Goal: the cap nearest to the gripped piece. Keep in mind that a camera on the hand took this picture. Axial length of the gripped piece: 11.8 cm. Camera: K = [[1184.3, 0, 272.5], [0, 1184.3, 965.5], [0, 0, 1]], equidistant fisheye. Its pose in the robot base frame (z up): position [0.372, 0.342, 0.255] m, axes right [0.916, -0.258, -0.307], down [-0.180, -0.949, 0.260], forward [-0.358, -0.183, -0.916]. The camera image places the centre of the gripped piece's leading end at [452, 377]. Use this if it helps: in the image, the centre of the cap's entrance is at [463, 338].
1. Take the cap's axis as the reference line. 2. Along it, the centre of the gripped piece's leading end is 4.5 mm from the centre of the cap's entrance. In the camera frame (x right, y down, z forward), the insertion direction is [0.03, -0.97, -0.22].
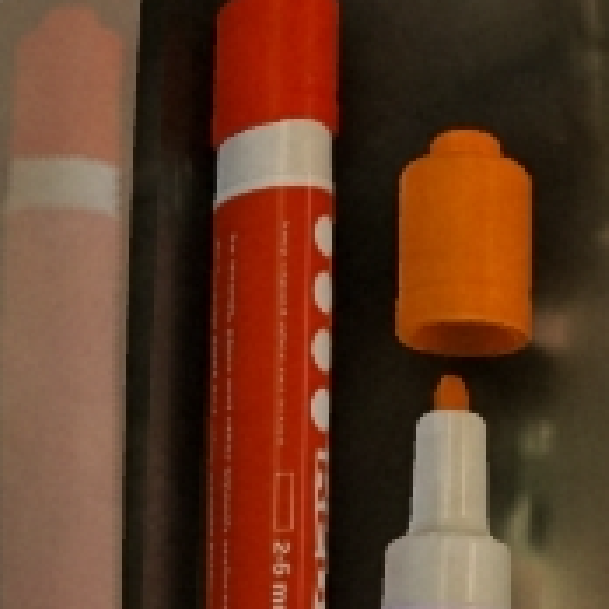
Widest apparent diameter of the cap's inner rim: 104 px
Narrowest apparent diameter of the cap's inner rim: 31 px
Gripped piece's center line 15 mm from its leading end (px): [452, 478]
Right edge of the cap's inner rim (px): [516, 340]
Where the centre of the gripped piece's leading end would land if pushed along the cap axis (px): [452, 347]
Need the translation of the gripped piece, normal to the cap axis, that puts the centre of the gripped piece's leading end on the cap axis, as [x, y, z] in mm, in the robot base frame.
[2.2, -0.4, 4.0]
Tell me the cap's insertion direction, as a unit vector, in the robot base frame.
[0.28, 0.96, -0.06]
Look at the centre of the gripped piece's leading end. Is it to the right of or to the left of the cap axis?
Left
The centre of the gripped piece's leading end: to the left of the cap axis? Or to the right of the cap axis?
Left
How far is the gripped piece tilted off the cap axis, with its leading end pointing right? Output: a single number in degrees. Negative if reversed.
-1
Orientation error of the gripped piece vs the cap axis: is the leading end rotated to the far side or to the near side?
Far side
